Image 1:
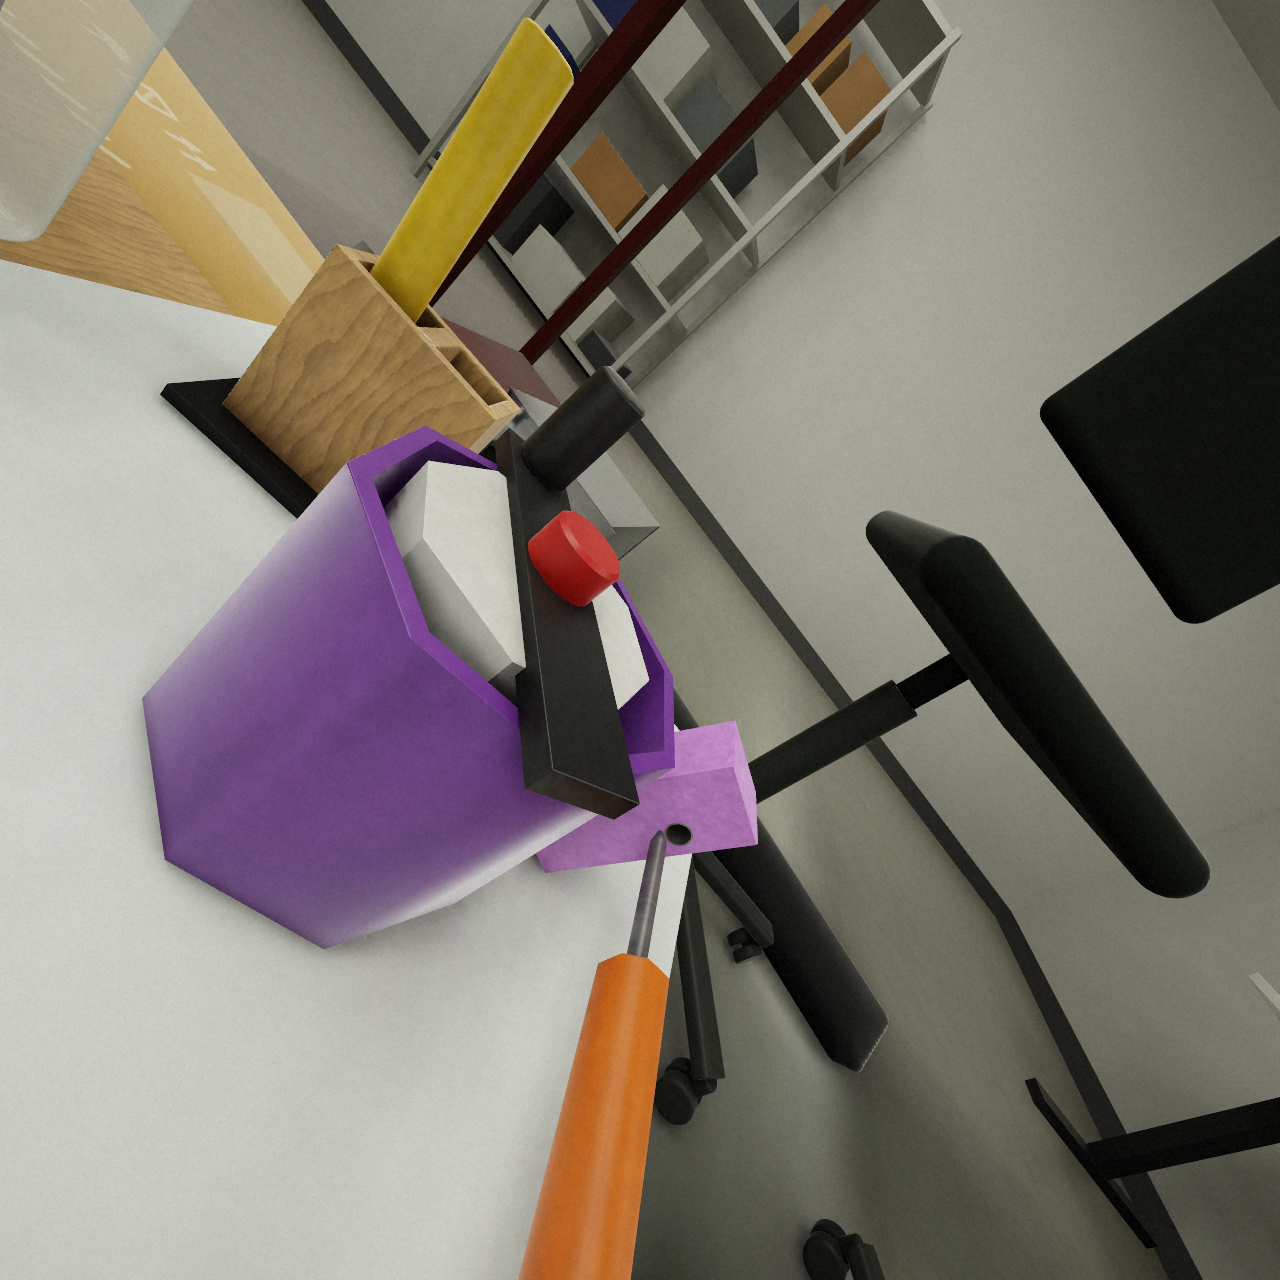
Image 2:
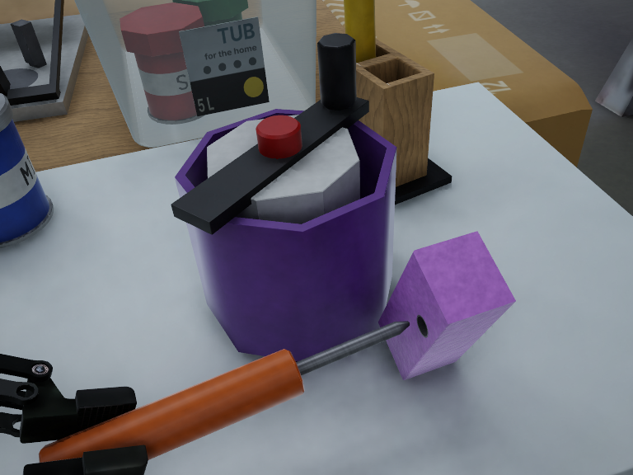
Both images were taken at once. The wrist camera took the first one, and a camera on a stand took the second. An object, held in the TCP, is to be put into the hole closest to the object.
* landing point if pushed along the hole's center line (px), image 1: (661, 826)
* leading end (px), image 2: (409, 323)
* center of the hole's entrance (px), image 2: (422, 326)
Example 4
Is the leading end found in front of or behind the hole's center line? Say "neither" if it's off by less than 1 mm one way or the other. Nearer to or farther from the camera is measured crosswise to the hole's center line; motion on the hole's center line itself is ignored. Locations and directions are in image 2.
behind
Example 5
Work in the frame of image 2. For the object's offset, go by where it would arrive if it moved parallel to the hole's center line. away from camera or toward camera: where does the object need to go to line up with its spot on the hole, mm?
toward camera, 5.0 mm
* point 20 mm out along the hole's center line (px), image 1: (671, 885)
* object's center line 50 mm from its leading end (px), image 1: (629, 998)
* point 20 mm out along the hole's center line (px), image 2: (371, 343)
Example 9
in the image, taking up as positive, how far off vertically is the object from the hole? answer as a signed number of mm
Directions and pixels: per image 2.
+2.6 mm
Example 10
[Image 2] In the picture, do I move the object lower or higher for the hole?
Move it lower in the picture.
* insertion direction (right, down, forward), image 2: [0.93, -0.27, 0.23]
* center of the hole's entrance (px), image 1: (678, 834)
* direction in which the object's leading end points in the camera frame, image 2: [0.91, -0.33, 0.24]
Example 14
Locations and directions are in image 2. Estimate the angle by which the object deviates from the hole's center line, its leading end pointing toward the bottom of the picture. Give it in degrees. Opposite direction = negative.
-3.7
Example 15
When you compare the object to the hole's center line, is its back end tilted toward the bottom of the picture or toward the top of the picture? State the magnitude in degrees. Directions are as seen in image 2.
down, 3.7°
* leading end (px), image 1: (660, 832)
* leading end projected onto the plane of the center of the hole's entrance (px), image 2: (415, 320)
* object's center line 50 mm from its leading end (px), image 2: (282, 375)
